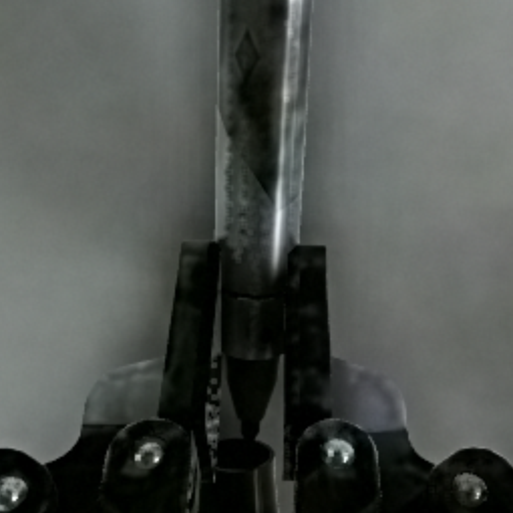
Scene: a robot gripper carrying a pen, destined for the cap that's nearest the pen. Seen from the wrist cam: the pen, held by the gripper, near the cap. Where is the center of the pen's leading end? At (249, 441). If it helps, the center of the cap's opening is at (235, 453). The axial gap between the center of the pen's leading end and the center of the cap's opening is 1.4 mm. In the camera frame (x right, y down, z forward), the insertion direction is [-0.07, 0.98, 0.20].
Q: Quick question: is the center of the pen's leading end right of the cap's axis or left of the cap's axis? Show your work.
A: Leading end at (249, 441), cap at (235, 453)
Gap along the axis ≈ 1.4 mm
Pushed straight in, it lands at (249, 447)
Its miss has a component of 13.0 px right
Scale that way ≈ 4.95 px/mm
Offset = 13.0 / 4.95 = 2.6 mm
Answer: Right
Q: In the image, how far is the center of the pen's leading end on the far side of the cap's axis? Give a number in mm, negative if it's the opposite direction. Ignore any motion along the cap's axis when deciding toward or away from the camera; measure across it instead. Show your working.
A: Leading end at (249, 441), cap at (235, 453)
Gap along the axis ≈ 1.4 mm
Pushed straight in, it lands at (249, 447)
Its miss has a component of 6.1 px away from the camera
Scale that way ≈ 2.22 px/mm
Offset = 6.1 / 2.22 = 2.7 mm
Answer: 2.7
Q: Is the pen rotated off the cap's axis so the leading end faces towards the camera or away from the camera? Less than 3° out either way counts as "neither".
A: Away
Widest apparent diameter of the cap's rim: 68 px
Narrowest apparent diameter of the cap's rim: 31 px
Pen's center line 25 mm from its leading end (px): (253, 334)
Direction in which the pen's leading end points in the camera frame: [-0.08, 0.92, 0.38]
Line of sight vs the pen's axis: 54°
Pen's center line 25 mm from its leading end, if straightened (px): (255, 325)
